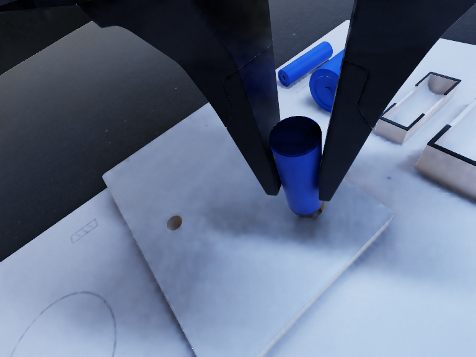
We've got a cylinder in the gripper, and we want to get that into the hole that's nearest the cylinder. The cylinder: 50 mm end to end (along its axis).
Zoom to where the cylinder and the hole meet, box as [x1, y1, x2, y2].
[210, 100, 380, 270]
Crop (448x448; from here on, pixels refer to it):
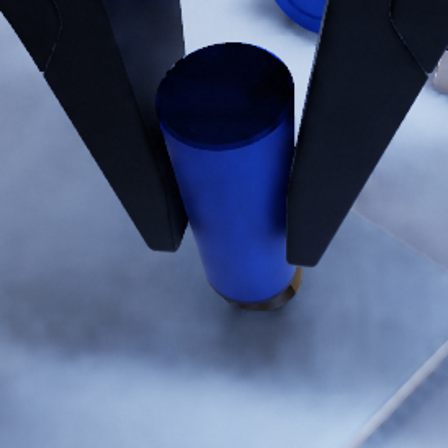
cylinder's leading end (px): (248,264)
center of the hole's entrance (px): (256,271)
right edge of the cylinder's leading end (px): (295,262)
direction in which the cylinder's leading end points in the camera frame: [0.28, 0.48, 0.83]
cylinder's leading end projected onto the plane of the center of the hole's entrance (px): (249,287)
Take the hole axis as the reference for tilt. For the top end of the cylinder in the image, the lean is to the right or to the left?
left
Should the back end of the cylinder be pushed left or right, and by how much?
Right, 2°
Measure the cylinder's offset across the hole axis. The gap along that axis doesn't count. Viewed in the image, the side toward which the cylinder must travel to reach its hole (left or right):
Right
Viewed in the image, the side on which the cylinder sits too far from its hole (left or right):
Left
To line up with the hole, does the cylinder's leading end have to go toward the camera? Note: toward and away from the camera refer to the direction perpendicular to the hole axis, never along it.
no
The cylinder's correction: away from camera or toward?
Away from the camera.
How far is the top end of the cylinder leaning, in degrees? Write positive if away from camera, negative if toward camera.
-7°
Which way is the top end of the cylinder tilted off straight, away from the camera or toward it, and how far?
Toward the camera, 7 degrees
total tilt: 7°
